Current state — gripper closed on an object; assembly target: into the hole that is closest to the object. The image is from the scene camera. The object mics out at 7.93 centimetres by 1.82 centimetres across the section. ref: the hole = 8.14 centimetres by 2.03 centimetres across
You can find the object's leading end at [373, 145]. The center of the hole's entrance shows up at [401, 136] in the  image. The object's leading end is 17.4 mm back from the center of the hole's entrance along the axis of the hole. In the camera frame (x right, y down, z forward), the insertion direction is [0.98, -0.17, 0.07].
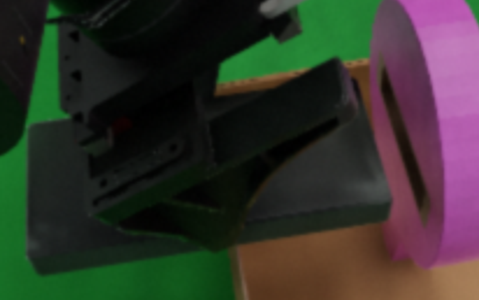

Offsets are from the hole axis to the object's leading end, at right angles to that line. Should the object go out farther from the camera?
Yes
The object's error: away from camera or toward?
Toward the camera.
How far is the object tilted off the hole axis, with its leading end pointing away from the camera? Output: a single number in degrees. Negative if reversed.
0
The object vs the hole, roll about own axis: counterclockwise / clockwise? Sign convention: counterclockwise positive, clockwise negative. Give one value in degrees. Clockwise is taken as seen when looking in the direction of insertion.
2
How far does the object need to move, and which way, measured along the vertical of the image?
2.5 mm toward the top
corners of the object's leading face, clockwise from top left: [357, 75], [394, 199], [391, 221], [355, 99]
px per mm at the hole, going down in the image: 2.0
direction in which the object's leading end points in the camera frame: [0.99, -0.16, 0.07]
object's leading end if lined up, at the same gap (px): [367, 141]
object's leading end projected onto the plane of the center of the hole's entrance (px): [409, 139]
